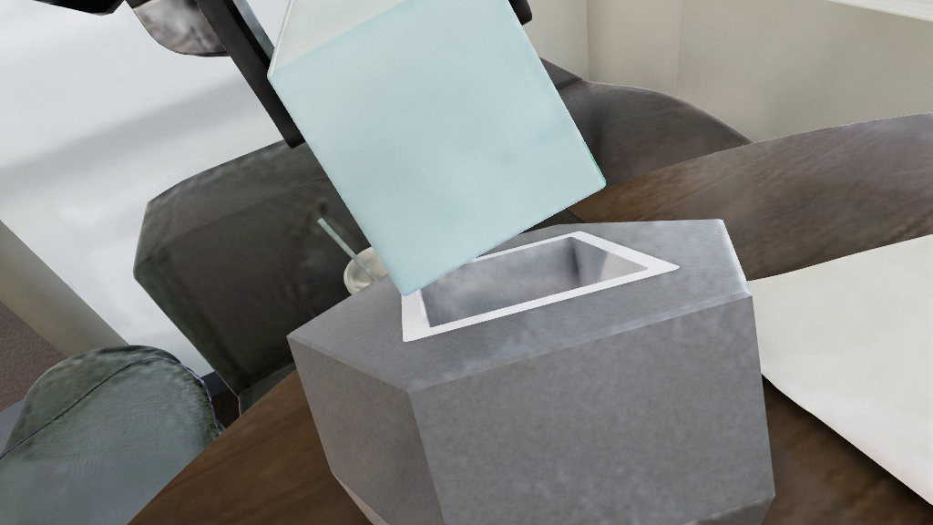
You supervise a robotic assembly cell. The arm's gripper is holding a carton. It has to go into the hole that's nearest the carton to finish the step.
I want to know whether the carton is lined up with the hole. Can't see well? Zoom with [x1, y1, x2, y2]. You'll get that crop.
[290, 0, 790, 500]
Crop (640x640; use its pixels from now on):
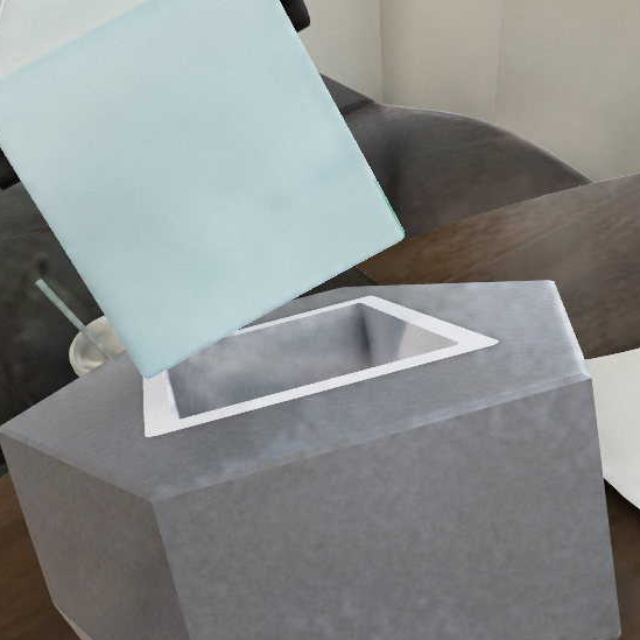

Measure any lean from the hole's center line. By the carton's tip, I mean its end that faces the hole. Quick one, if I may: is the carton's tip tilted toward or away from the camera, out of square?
Toward

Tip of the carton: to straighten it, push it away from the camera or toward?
Away

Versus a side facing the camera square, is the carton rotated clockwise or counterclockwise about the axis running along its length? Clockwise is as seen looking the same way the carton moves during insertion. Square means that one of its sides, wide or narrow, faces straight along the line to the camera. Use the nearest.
Counterclockwise

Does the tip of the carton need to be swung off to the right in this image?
No.

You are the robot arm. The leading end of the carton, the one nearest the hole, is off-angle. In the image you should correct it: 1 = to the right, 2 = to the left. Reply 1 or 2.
2

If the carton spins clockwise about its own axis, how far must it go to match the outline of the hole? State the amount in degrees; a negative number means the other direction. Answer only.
-1

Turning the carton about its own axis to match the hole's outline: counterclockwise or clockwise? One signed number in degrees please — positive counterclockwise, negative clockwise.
1
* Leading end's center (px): (260, 305)
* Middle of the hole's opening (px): (285, 350)
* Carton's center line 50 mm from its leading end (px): (135, 84)
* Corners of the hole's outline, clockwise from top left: (159, 354), (360, 302), (462, 343), (173, 422)
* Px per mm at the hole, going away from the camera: 1.2
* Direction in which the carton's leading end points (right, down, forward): [0.50, 0.86, 0.11]
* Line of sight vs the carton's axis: 84 degrees
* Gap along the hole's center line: 10 mm
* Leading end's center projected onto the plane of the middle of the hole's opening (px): (271, 353)
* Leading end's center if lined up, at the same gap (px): (274, 302)
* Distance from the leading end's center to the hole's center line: 3 mm
